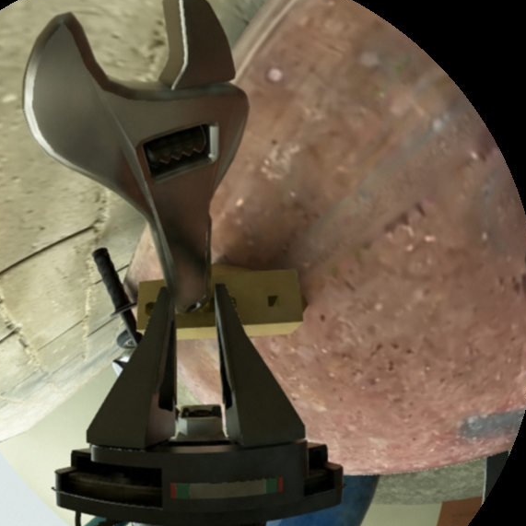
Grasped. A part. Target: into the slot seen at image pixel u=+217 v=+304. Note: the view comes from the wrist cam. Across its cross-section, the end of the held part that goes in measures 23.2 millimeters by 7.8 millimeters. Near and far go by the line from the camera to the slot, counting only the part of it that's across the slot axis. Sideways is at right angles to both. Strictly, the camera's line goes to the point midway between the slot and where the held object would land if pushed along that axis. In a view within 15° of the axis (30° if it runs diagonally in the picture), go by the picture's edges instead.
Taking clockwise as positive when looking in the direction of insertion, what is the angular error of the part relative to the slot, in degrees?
-25°

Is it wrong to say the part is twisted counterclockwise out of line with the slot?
No

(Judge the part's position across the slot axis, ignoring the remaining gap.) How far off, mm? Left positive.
15 mm

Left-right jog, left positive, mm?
-15 mm

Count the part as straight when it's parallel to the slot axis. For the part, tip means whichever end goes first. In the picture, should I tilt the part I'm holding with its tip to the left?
No

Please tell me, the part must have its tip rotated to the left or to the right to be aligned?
To the right.

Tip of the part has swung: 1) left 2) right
1

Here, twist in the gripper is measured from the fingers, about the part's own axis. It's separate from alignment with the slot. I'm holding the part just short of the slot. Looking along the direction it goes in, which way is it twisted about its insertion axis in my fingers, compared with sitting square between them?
Counterclockwise
